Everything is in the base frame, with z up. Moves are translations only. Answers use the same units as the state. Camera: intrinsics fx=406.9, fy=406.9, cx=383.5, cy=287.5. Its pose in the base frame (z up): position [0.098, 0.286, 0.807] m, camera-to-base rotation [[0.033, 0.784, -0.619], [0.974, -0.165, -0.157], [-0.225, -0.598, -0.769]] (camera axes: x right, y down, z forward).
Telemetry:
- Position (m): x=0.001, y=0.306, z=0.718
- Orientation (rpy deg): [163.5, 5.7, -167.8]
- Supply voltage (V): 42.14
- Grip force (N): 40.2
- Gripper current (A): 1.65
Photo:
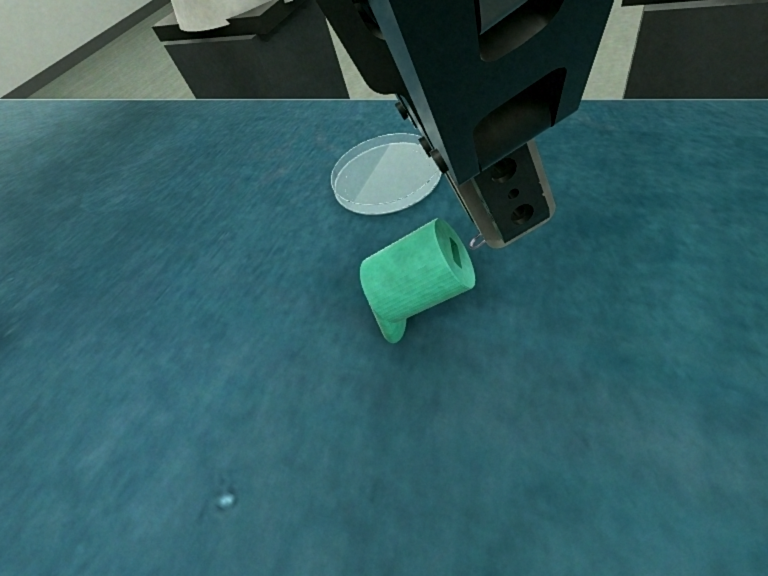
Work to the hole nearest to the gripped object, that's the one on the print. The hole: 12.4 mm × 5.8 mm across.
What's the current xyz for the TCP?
x=0.001, y=0.306, z=0.718

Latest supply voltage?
42.14 V

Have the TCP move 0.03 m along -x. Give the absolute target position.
x=-0.029, y=0.306, z=0.718

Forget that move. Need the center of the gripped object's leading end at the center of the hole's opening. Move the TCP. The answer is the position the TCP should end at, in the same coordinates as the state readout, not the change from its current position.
x=-0.003, y=0.301, z=0.713
